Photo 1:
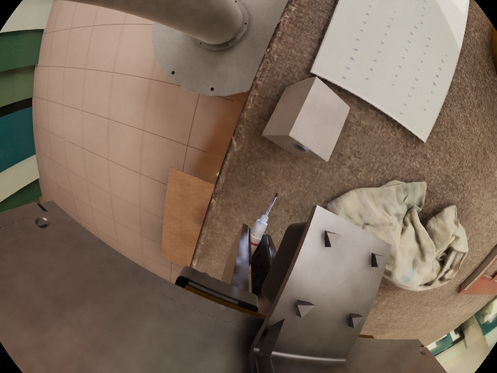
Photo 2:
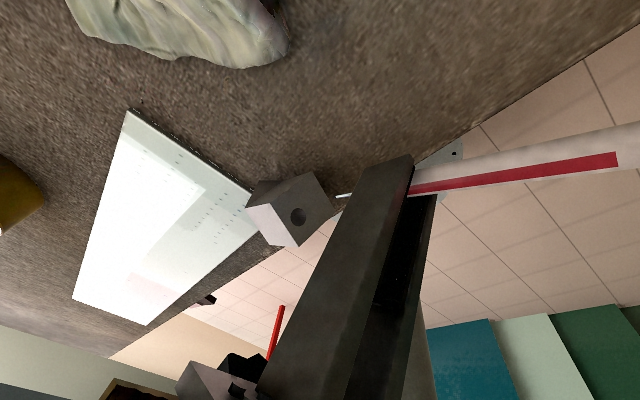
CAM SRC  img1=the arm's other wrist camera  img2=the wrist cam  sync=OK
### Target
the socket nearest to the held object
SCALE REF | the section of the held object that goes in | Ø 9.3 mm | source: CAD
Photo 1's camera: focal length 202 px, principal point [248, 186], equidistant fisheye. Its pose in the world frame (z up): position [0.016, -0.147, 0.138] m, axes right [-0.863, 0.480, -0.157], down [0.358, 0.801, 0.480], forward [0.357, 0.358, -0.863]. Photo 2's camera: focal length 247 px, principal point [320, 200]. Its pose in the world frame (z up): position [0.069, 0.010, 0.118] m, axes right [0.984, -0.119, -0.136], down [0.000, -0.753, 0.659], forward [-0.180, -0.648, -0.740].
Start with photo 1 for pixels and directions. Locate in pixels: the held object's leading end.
[277, 192]
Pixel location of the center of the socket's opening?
[297, 147]
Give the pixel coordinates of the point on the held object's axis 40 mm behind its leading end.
[252, 240]
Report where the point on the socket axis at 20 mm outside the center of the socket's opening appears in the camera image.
[285, 173]
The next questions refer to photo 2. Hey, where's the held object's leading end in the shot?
[333, 197]
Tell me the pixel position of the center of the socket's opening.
[298, 217]
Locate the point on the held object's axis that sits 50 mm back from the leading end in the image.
[410, 184]
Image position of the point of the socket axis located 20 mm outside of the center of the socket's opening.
[315, 215]
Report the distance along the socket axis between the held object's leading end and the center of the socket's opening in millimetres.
34.5 mm
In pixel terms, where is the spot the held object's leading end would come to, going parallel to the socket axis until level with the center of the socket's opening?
[301, 203]
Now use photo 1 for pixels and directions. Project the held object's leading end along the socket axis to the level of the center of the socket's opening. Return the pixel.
[298, 150]
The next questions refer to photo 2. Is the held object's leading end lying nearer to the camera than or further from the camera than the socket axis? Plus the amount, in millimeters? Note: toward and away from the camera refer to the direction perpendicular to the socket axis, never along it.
Further, 4.0 mm
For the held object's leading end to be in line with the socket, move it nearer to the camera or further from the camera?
Nearer
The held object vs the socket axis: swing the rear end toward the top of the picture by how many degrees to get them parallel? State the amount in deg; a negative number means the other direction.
0
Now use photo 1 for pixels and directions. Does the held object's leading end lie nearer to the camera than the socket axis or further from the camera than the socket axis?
Further
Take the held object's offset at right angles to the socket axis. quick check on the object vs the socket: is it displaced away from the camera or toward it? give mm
away from the camera, 10.0 mm
